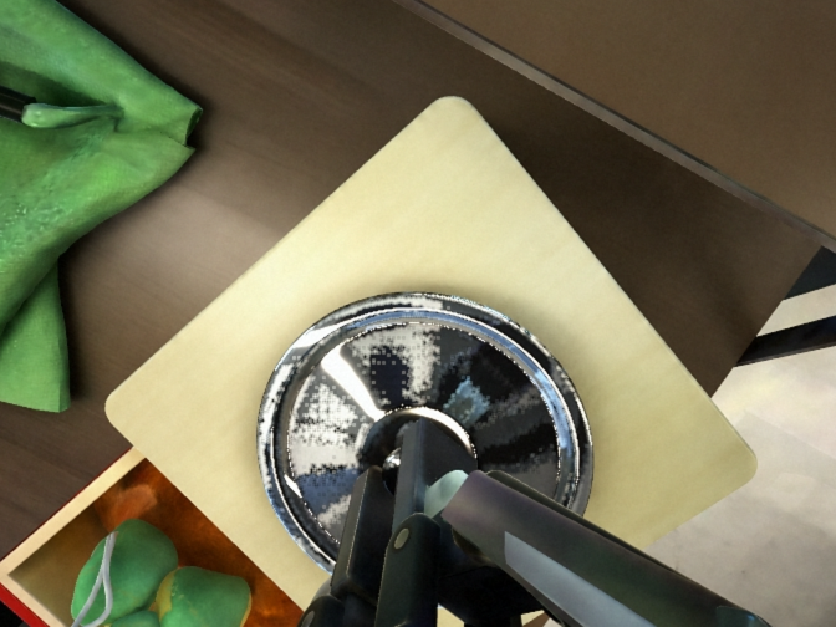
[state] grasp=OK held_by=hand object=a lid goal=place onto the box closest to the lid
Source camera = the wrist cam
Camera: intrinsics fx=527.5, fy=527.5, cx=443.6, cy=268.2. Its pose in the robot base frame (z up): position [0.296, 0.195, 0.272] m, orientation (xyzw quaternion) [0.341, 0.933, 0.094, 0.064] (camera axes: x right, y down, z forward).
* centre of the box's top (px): (422, 439)
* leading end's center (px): (420, 454)
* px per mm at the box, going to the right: 3.2
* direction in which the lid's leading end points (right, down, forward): [0.12, -0.17, 0.98]
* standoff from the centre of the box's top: 9 mm
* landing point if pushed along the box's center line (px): (422, 439)
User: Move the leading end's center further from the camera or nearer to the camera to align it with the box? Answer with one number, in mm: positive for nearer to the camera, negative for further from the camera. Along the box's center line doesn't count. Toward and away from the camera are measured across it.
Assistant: 0
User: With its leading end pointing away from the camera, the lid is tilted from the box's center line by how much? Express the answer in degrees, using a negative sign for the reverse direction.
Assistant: +2
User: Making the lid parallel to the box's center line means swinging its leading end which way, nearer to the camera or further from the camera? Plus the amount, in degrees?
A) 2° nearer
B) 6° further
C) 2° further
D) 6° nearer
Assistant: A
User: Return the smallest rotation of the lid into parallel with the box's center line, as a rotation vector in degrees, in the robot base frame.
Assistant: [-4, -1, 0]
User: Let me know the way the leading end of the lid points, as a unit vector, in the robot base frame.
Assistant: [-0.02, 0.07, -1.00]
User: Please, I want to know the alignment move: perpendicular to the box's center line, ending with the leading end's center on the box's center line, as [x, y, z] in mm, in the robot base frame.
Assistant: [0.1, 0.0, 0.0]
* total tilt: 4°
